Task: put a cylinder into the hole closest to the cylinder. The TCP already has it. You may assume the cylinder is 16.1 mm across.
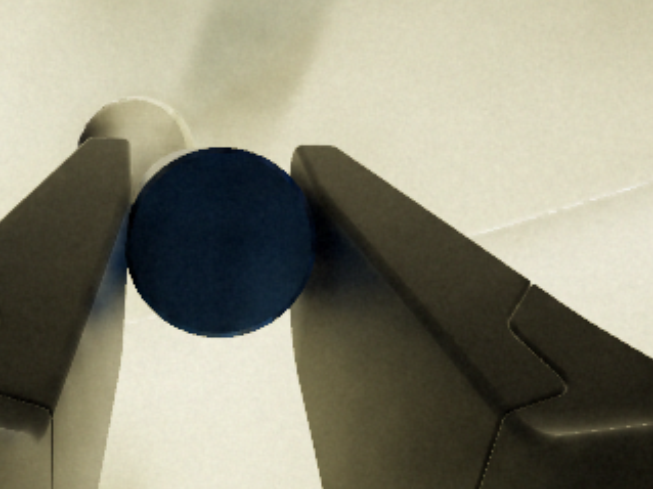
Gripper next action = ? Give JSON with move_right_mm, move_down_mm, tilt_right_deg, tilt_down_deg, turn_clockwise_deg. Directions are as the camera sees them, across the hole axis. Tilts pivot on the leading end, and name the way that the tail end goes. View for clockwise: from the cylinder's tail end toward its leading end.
{"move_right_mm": -6.8, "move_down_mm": -6.3, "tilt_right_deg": 3, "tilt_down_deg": 2, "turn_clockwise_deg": 0}
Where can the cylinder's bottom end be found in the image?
[195, 211]
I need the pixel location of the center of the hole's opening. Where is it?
[135, 156]
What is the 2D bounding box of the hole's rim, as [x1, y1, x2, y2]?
[76, 97, 194, 214]
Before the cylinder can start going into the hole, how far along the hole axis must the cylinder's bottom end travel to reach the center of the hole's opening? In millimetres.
Hard to tell when looking along the axis: about 12 to 29 mm. A look from the side would settle it.
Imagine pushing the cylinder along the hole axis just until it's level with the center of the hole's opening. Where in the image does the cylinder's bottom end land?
[183, 200]
